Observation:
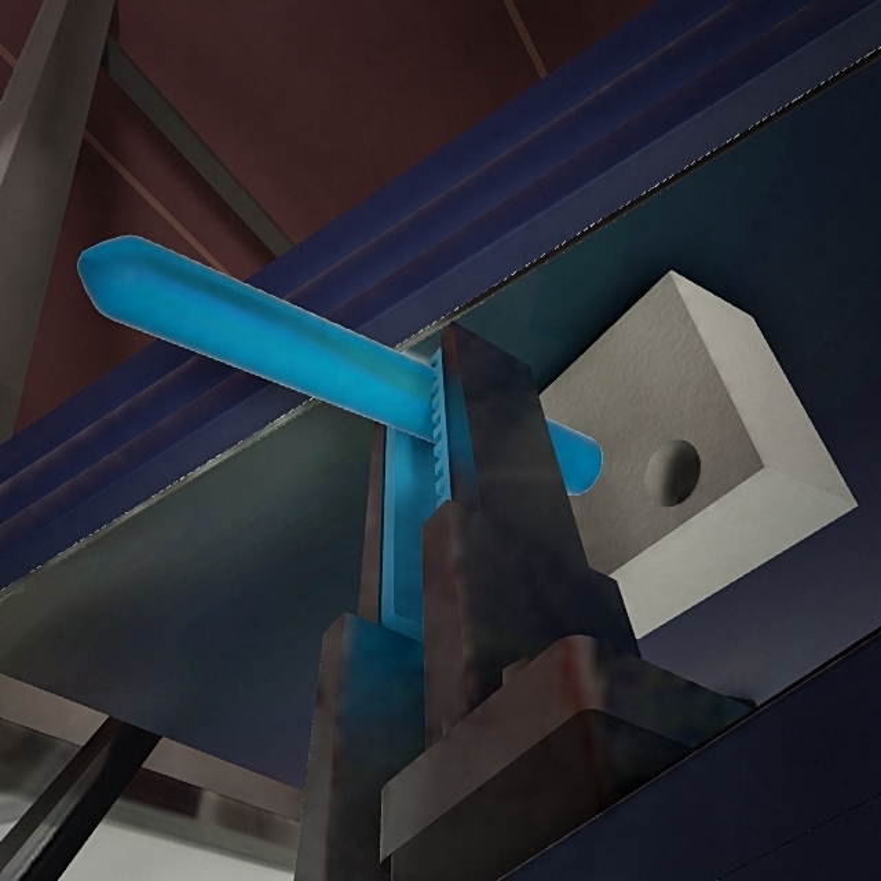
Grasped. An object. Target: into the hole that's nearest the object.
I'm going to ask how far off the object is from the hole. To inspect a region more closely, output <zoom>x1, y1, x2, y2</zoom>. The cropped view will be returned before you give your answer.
<zoom>500, 370, 740, 610</zoom>
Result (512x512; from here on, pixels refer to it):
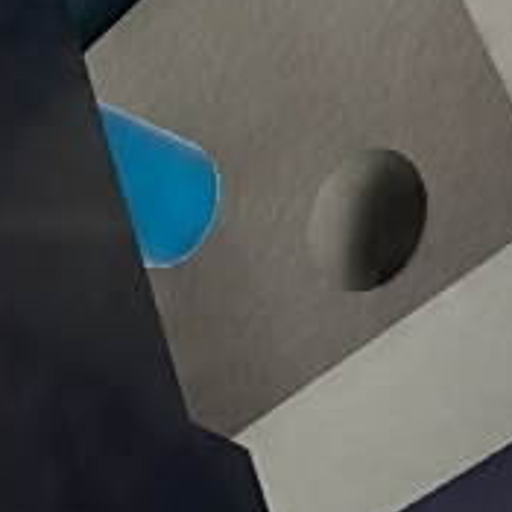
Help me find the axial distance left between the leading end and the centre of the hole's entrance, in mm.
21 mm
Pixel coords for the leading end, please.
(171, 205)
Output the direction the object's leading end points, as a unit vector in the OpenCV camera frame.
[0.79, 0.31, 0.53]
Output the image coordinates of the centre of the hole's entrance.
(365, 219)
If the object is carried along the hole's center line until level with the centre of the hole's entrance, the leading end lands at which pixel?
(327, 261)
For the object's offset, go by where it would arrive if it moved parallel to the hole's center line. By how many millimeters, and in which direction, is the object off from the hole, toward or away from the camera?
3 mm away from the camera
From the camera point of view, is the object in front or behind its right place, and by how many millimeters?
Behind, 3 mm
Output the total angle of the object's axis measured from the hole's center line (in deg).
2°
